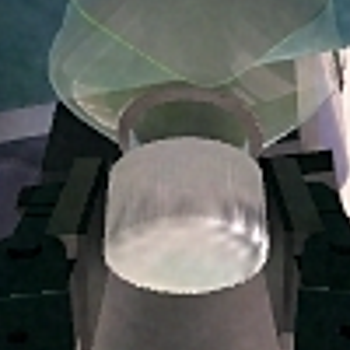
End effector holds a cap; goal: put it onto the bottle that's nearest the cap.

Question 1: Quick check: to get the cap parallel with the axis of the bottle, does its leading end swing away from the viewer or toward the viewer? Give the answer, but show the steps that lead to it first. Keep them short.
If it were straight, the cap would be seen about 53° from end-on
It's seen about 57° from end-on
Its back end leans 57 - 53 = 4° away from the viewer, so its leading end points toward the viewer
Final answer: Away
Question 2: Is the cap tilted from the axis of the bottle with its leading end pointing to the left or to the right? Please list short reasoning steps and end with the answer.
Leading end at (186, 182)
10 mm back along its center line: (186, 225)
If it were straight, that would be at (183, 223)
The difference has a component of 2.9 px to the right
At about 5.05 px/mm, that's 2.9 / 5.05 = 0.6 mm
Its back end leans asin(0.6 / 10) = 3° that way, so its leading end points to the left
Final answer: Left
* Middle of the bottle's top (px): (190, 141)
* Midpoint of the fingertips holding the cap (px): (186, 214)
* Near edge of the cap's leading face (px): (190, 136)
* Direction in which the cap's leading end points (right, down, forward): [-0.03, -0.77, 0.64]
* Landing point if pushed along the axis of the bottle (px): (189, 140)
